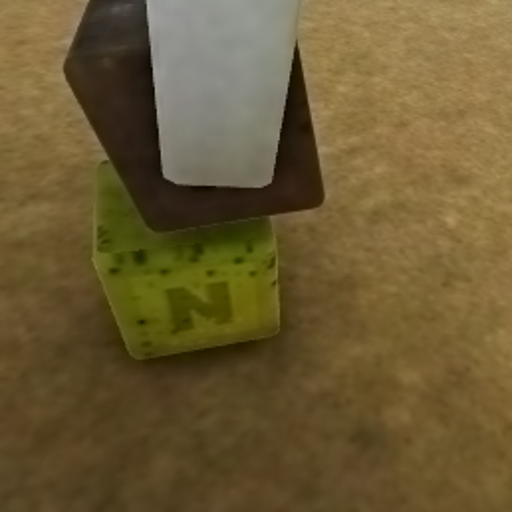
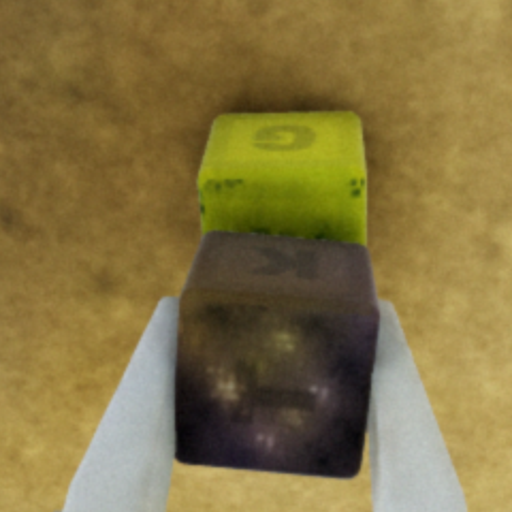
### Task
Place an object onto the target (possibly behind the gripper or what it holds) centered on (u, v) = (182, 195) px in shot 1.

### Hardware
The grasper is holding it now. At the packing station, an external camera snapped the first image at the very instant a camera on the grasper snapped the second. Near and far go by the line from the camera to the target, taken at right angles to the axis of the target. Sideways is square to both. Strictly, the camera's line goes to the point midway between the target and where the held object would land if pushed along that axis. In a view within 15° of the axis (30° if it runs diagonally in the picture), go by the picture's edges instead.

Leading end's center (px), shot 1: [239, 174]
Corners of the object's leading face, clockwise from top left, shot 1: [163, 142], [309, 123], [327, 211], [151, 240]
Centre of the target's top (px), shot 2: [283, 247]
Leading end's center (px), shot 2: [279, 309]
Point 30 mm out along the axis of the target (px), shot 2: [278, 327]
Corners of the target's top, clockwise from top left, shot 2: [198, 177], [364, 174], [363, 312], [210, 314]
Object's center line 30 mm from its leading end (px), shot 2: [273, 375]
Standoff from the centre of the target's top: 5.4 mm
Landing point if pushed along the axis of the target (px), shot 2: [280, 296]
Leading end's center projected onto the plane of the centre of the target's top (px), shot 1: [241, 193]
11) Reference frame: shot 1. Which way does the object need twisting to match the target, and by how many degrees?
Counterclockwise, 7°
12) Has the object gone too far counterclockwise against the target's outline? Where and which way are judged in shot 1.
No
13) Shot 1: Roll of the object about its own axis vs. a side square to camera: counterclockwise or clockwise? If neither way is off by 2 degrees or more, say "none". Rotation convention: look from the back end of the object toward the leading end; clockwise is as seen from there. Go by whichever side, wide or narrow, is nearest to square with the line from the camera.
Clockwise
